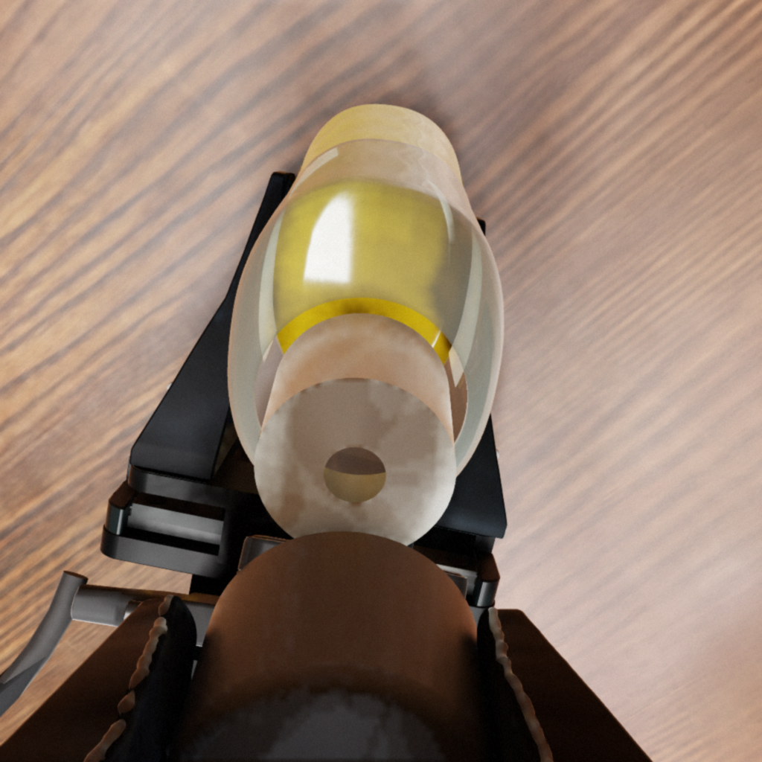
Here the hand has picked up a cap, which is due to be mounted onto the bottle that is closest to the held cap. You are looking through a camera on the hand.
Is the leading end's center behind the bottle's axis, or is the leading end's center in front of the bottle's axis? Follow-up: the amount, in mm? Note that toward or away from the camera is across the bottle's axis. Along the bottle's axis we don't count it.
15 mm behind

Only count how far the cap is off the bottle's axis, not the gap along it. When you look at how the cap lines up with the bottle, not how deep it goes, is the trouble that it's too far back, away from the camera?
Yes

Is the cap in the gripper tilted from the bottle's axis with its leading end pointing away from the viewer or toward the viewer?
away
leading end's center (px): (342, 655)
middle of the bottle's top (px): (354, 475)
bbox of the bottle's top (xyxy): [254, 381, 455, 560]
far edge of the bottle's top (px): (347, 562)
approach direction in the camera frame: [0.01, -0.38, 0.93]
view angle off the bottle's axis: 28°
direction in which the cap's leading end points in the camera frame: [0.00, -0.29, 0.96]
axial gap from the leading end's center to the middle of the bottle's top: 17 mm
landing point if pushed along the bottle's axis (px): (349, 574)
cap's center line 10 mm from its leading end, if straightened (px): (337, 717)
